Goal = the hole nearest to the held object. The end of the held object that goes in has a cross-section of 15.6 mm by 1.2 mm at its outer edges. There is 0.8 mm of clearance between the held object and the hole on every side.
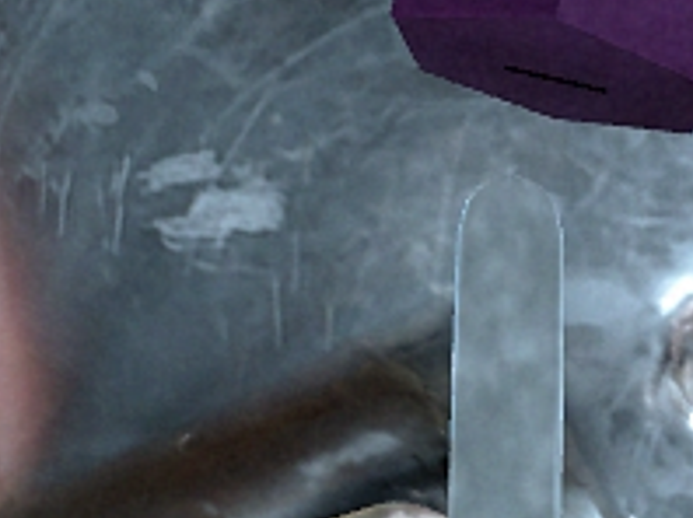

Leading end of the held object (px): [510, 176]
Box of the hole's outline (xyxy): [501, 64, 608, 94]
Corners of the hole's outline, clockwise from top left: [501, 64], [608, 89], [607, 94], [502, 69]
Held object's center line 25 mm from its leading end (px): [508, 337]
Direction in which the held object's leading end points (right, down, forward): [0.03, -0.95, 0.31]
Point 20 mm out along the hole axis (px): [524, 200]
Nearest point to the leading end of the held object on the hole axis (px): [529, 183]
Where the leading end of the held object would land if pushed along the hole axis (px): [537, 70]
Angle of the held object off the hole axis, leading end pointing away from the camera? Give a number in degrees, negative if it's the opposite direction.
15
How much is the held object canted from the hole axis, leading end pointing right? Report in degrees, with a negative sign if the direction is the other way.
-13
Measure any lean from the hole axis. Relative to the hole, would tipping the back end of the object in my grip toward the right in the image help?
No
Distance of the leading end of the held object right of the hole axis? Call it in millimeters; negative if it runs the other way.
-3.0
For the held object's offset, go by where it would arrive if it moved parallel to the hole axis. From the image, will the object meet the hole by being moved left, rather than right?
No
